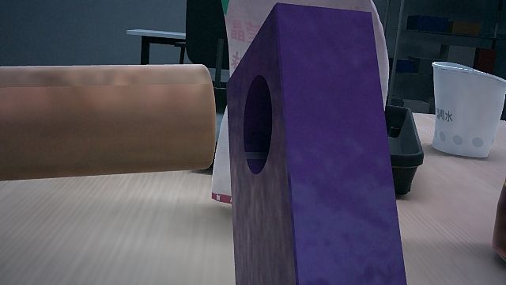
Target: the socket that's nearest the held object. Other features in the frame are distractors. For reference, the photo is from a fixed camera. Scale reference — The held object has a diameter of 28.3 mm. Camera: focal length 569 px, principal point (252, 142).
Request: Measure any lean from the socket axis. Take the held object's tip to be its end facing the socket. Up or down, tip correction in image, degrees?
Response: Down 4°
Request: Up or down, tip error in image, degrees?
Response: Up 4°
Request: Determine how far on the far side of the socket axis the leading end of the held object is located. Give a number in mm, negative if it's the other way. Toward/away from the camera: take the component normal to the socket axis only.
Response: -12.1
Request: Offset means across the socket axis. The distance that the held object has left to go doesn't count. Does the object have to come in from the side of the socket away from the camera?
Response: No
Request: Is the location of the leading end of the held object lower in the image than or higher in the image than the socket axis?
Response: Higher
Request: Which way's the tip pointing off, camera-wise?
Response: Toward the camera.
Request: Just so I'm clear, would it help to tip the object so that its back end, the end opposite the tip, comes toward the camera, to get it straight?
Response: Yes
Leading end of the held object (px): (207, 116)
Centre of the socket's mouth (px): (256, 124)
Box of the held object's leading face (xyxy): [198, 64, 217, 168]
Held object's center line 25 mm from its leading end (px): (112, 120)
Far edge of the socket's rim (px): (243, 124)
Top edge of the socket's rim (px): (258, 74)
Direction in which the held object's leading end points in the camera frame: [0.97, -0.05, 0.25]
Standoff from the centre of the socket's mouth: 17.8 mm
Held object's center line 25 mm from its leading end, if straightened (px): (112, 112)
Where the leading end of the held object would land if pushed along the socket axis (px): (269, 119)
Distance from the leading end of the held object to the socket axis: 12.2 mm
